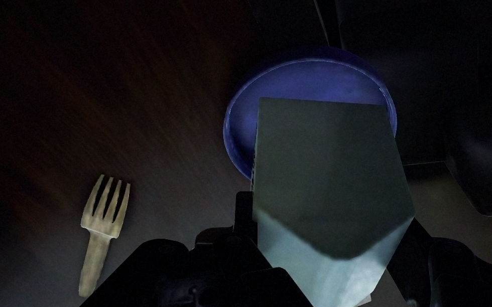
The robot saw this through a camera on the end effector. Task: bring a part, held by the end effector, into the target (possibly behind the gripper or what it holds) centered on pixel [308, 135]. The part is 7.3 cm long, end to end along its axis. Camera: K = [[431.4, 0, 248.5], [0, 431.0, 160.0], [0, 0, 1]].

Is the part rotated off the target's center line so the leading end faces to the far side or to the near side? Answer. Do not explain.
near side

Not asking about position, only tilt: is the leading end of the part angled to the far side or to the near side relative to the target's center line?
near side

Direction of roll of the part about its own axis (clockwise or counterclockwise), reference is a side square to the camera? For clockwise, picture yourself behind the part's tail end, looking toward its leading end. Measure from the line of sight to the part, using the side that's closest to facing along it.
clockwise

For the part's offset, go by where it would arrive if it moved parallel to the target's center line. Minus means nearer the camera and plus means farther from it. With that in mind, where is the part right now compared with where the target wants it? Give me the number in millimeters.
-24 mm

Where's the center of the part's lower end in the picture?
(312, 145)

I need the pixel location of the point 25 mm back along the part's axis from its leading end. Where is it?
(316, 188)

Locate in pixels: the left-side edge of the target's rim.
(226, 143)

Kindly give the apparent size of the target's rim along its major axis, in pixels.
168 px

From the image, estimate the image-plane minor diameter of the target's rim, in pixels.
134 px

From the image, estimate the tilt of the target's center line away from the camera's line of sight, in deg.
37°

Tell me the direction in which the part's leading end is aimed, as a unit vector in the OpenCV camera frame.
[0.03, -0.72, 0.70]

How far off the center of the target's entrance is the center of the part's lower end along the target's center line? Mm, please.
39 mm

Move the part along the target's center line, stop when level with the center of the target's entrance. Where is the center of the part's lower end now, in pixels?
(307, 98)

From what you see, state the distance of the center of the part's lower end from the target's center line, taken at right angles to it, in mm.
24 mm
